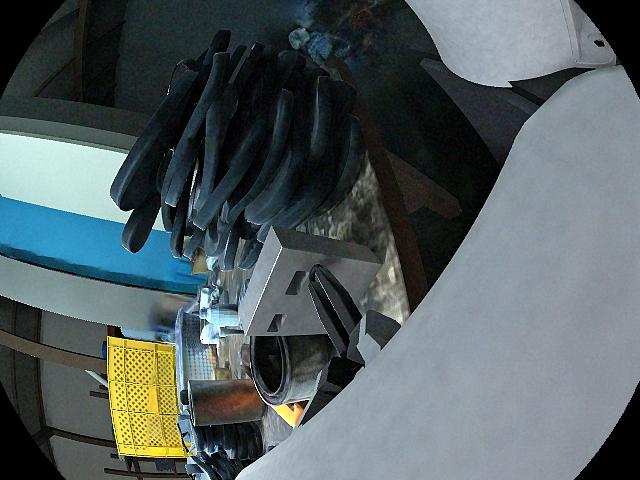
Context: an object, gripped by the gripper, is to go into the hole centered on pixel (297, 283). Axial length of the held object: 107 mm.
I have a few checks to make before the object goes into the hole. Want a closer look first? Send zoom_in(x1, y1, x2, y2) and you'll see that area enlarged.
zoom_in(250, 220, 410, 380)
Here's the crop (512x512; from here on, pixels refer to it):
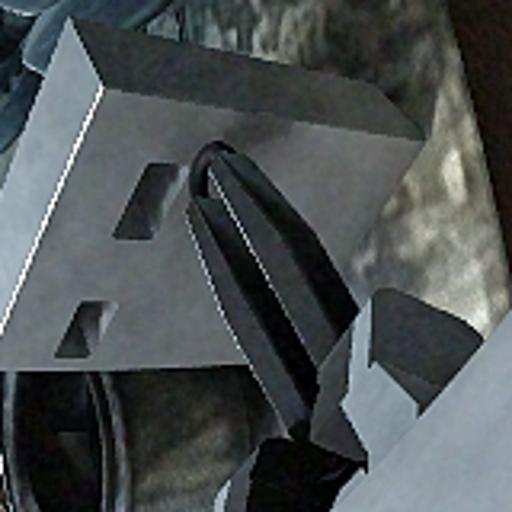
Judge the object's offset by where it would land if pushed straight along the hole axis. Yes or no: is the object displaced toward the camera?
Yes
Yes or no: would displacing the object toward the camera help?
No
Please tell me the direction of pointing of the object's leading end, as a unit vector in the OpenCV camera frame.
[-0.36, -0.51, 0.78]
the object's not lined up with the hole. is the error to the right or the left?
to the right
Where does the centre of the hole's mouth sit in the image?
(150, 203)
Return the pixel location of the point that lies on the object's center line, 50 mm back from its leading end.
(307, 344)
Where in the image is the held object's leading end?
(200, 155)
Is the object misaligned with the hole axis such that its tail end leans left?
Yes
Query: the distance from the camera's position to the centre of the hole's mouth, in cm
16.1 cm
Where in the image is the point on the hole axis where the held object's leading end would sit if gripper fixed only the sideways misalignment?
(153, 208)
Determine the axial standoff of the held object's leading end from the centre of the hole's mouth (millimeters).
1.5 mm
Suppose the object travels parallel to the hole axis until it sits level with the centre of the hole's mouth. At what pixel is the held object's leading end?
(197, 150)
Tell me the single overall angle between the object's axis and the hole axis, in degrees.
3°
